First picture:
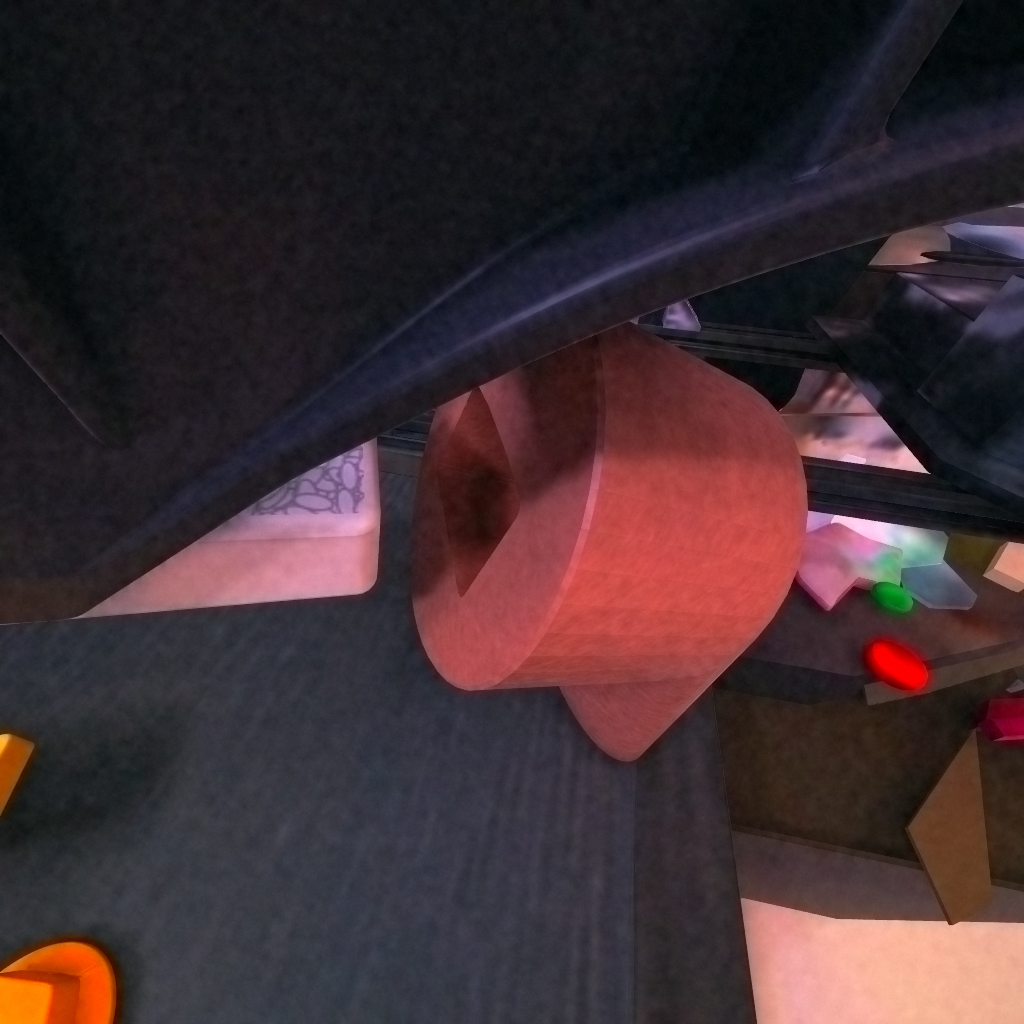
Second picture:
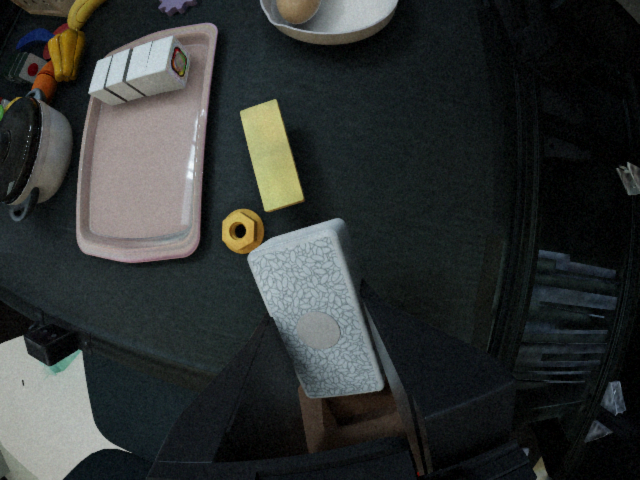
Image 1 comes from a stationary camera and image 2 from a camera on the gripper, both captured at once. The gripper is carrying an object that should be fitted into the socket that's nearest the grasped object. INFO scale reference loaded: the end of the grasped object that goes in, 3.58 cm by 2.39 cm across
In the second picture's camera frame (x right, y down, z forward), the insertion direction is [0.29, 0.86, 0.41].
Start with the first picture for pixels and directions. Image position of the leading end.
(375, 471)
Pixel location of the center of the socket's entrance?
(469, 482)
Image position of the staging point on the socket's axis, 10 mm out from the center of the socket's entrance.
(418, 471)
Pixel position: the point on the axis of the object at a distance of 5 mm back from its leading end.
(344, 471)
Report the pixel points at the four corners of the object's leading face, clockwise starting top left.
(372, 348), (383, 522), (379, 592), (370, 441)
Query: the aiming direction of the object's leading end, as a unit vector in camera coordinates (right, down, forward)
[0.94, -0.03, 0.35]
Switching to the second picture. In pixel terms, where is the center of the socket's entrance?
(357, 401)
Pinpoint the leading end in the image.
(348, 380)
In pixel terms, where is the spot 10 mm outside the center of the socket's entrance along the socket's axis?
(353, 391)
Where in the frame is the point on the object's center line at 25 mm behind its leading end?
(332, 337)
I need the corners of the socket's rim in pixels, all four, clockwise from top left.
(320, 390), (388, 374), (399, 412), (323, 430)
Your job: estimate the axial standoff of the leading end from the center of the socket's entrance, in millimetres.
16.9
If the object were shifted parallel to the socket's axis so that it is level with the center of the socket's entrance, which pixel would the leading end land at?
(356, 399)
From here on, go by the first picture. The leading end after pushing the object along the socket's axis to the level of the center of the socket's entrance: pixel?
(466, 489)
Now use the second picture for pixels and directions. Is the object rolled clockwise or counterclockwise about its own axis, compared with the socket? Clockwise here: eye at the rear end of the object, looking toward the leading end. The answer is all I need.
clockwise
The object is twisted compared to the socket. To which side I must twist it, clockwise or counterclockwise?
Counterclockwise
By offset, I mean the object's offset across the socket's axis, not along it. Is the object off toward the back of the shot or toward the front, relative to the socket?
Toward the back
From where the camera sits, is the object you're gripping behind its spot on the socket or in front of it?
Behind
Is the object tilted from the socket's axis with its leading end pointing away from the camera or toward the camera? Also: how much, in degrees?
14° toward
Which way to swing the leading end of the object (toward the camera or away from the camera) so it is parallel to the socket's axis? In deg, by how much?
14° away
